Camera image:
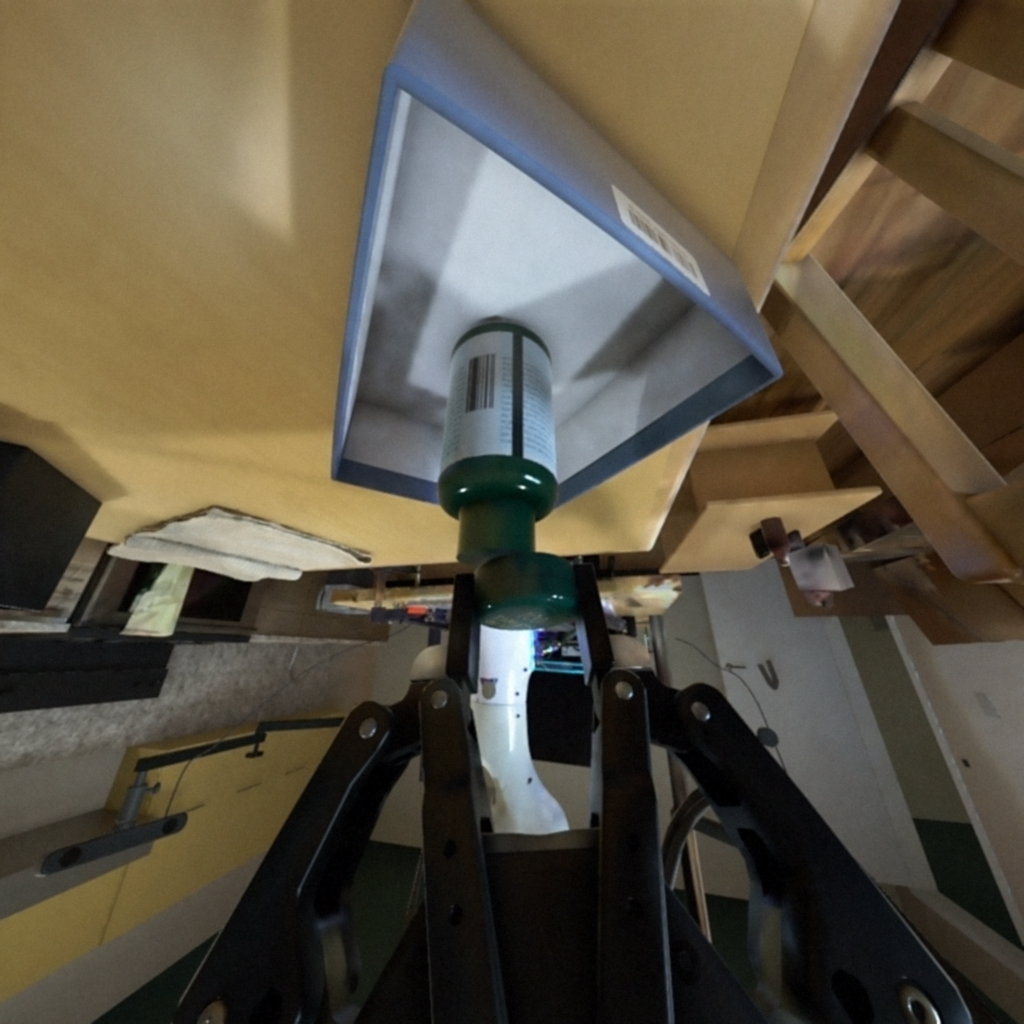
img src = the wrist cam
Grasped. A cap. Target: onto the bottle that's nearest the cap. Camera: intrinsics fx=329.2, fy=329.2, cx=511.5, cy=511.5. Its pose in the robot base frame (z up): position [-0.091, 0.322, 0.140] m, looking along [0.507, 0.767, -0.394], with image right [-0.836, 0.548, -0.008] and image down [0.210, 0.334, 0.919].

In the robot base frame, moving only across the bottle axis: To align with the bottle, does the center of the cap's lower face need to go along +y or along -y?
-y
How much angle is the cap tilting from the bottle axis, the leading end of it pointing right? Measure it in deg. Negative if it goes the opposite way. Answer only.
-3
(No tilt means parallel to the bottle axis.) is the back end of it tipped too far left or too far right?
right
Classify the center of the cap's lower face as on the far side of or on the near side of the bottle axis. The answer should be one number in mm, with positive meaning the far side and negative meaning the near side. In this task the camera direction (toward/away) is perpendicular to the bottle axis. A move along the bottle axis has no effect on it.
5.3
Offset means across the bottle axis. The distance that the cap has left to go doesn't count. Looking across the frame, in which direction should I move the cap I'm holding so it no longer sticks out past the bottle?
To the left.
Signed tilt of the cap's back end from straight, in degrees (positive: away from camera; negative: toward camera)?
-10°
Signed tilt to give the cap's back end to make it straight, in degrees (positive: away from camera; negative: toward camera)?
+10°
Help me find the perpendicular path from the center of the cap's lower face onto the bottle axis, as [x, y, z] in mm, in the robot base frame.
[6.2, -10.5, 0.0]
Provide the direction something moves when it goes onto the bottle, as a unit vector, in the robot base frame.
[0.00, 0.00, -1.00]
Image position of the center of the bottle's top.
(496, 559)
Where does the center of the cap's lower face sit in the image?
(523, 573)
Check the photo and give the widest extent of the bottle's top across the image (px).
80
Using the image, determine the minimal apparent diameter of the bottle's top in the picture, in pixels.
21
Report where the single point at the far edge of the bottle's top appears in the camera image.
(497, 569)
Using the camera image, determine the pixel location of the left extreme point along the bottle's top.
(456, 559)
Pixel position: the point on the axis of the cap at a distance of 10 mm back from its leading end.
(525, 597)
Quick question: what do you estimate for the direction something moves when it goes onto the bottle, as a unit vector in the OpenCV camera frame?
[0.01, -0.92, 0.39]
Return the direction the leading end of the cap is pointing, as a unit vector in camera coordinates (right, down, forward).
[-0.05, -0.83, 0.55]
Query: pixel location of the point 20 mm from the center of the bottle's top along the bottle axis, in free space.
(494, 613)
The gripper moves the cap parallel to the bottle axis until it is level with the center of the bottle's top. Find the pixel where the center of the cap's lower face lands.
(523, 563)
